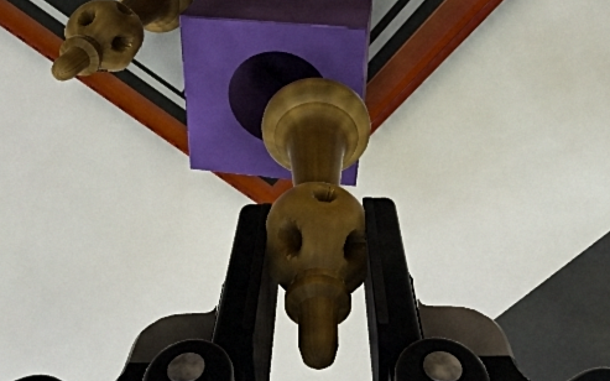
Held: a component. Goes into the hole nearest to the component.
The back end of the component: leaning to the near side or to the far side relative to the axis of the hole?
Far side

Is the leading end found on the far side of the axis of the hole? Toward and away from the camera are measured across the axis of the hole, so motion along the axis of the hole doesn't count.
No

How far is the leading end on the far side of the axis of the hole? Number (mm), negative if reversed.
-8.1

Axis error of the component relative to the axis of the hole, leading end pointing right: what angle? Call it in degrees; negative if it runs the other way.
-9

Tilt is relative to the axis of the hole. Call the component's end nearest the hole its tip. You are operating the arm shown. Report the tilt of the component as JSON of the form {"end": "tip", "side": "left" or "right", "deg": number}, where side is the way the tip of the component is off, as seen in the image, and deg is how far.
{"end": "tip", "side": "left", "deg": 9}

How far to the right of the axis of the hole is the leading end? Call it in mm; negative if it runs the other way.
11.5
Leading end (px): [315, 121]
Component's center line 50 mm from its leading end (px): [317, 272]
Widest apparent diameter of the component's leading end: 105 px
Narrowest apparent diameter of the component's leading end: 88 px
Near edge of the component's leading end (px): [332, 77]
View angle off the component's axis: 33 degrees
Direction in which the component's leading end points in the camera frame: [0.02, -0.48, 0.87]
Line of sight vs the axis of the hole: 29 degrees
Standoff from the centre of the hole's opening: 19.4 mm
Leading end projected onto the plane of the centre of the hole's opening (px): [324, 89]
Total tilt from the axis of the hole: 9 degrees
